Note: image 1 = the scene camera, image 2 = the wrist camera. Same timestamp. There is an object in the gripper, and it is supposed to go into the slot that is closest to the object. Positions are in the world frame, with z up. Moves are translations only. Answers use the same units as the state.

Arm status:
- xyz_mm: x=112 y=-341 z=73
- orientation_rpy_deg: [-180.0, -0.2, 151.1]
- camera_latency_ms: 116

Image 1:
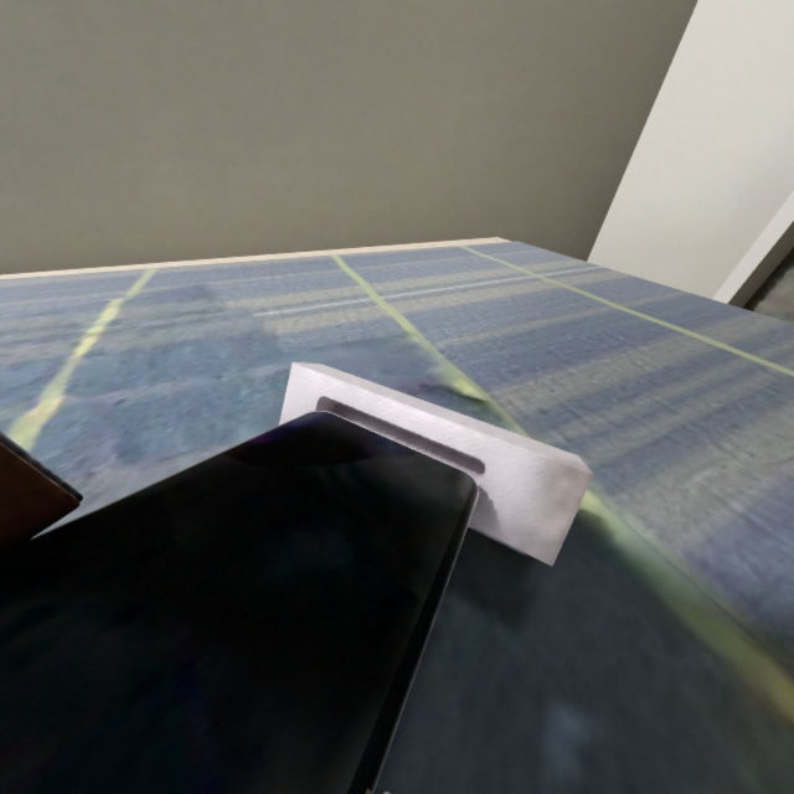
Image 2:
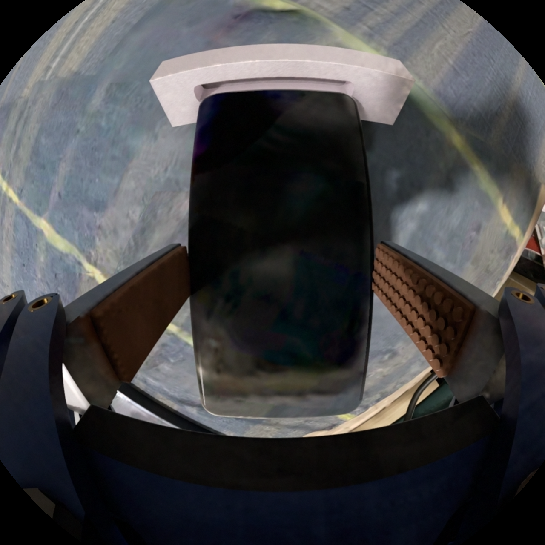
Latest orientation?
[-180.0, -0.2, 151.1]
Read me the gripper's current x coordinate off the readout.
112 mm
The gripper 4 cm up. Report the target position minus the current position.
x=0 y=0 z=40
